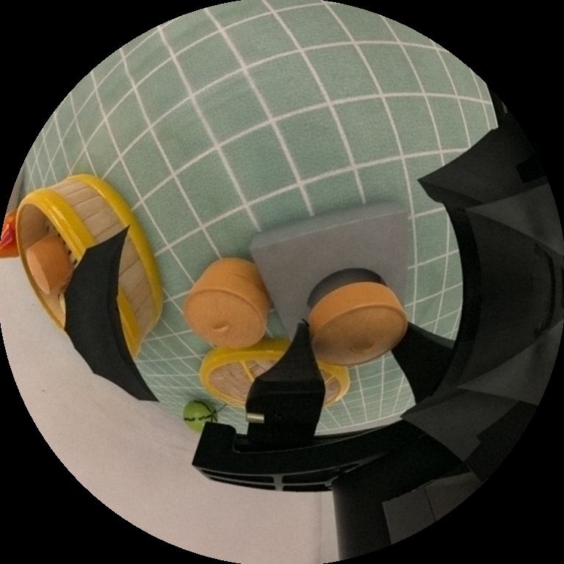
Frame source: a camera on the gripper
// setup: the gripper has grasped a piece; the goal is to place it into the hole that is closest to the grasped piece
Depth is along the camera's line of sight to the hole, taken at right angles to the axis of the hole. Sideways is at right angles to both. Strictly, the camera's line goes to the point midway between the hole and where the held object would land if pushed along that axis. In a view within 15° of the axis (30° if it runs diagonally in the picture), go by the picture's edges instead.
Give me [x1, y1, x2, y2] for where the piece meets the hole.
[250, 210, 430, 390]
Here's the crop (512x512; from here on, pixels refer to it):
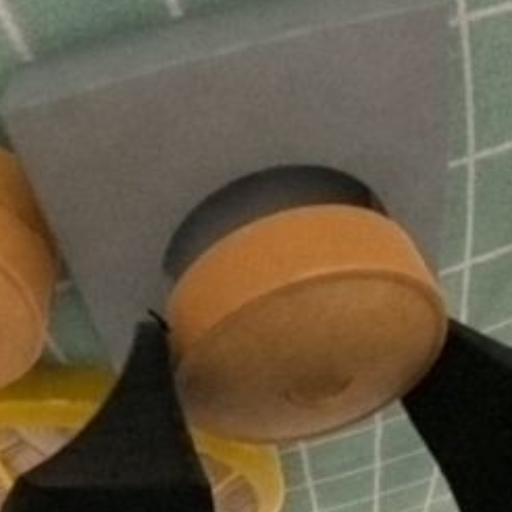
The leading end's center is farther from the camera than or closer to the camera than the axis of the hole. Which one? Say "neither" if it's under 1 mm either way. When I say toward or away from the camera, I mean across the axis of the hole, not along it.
closer
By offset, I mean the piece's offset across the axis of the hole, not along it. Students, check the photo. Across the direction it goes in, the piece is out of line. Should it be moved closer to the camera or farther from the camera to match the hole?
Farther
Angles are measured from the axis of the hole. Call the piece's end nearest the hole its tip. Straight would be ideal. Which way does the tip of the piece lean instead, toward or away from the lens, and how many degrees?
Toward the lens, 3°
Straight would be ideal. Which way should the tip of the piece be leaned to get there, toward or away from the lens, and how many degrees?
Away from the lens, 3°
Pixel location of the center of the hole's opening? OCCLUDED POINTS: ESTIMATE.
(280, 269)
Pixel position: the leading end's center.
(296, 311)
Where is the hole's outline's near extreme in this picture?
(247, 174)
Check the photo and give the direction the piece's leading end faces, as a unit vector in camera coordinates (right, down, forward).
[0.02, -0.61, 0.80]
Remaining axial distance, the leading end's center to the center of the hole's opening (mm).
19.1 mm
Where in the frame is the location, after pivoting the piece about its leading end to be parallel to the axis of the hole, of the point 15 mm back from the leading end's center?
(312, 361)
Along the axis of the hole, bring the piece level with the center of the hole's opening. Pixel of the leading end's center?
(278, 258)
